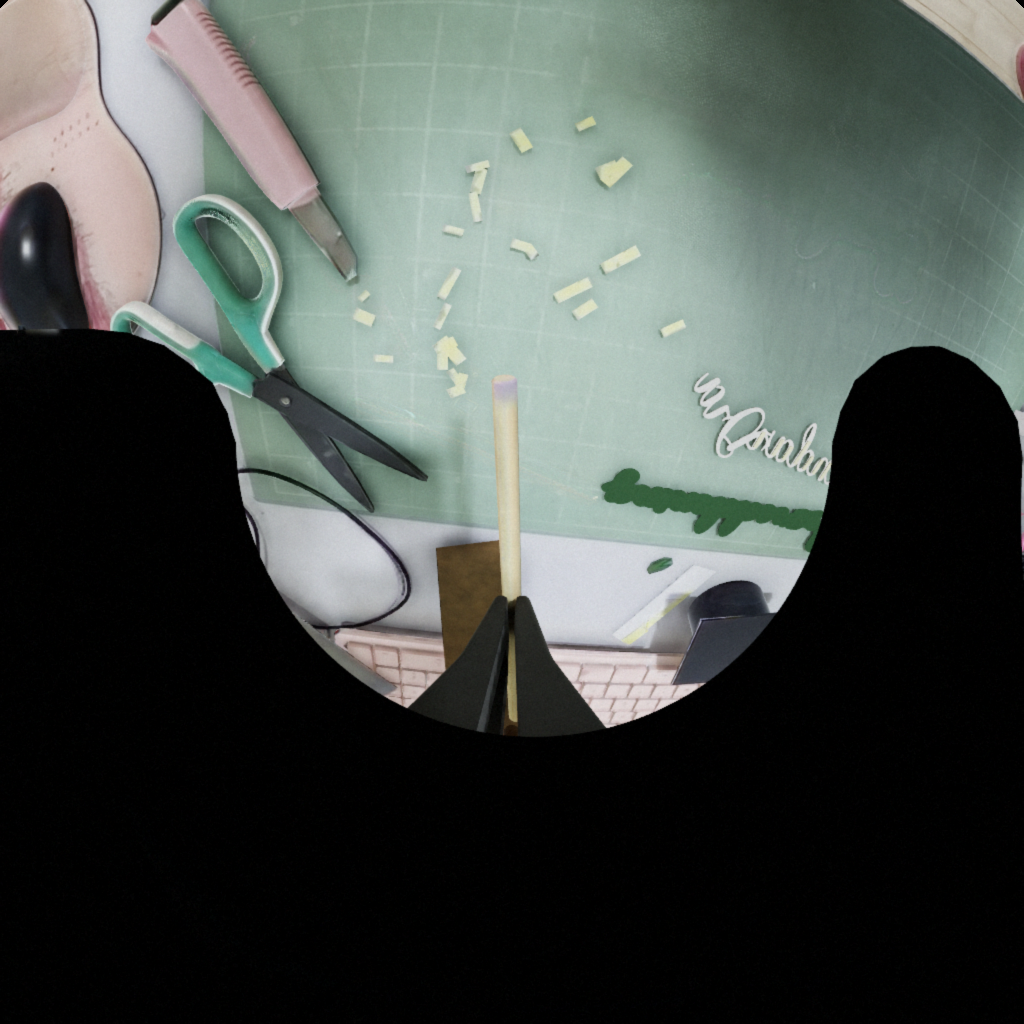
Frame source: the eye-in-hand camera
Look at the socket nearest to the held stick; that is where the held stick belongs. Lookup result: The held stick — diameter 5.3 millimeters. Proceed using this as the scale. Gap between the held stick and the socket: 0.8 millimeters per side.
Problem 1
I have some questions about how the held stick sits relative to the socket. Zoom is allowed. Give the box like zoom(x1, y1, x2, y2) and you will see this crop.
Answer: zoom(450, 650, 570, 770)
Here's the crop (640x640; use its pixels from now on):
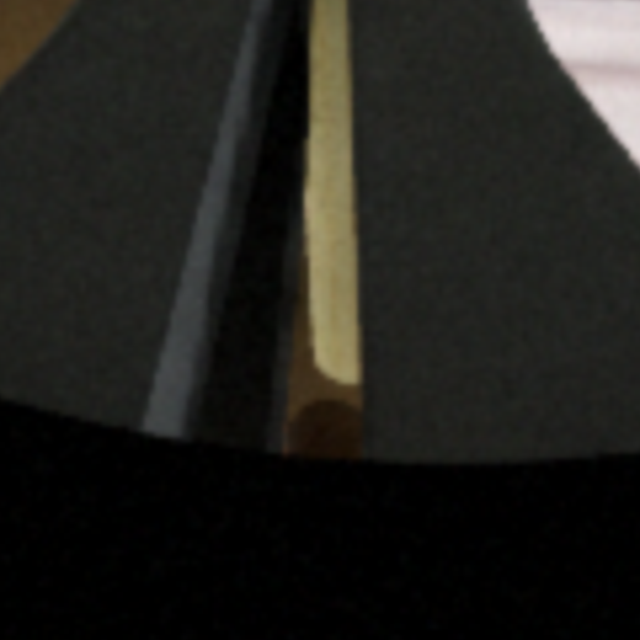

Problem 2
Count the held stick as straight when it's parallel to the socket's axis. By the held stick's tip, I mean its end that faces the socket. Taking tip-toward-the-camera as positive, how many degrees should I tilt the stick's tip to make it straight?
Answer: -7 degrees

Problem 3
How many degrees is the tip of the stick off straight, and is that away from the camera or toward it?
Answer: 7°, toward the camera

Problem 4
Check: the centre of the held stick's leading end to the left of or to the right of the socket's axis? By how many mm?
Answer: right, 2 mm

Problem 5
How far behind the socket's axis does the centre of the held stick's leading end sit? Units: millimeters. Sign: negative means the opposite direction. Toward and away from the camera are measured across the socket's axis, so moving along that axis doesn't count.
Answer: -2

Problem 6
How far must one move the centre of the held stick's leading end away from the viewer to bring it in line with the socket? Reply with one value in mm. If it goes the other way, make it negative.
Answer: +2

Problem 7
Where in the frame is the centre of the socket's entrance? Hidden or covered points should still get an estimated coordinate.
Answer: (329, 440)

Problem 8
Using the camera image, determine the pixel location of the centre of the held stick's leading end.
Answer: (353, 354)

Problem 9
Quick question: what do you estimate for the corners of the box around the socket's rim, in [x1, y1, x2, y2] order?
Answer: [283, 399, 375, 481]

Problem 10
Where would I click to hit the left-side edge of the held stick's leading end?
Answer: (314, 356)

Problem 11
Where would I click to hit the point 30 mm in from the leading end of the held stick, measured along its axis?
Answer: (343, 103)

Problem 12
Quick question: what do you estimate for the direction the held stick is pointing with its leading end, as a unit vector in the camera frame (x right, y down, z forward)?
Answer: [0.03, 0.82, 0.57]

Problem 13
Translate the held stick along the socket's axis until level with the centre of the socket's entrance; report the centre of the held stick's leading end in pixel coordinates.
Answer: (357, 460)
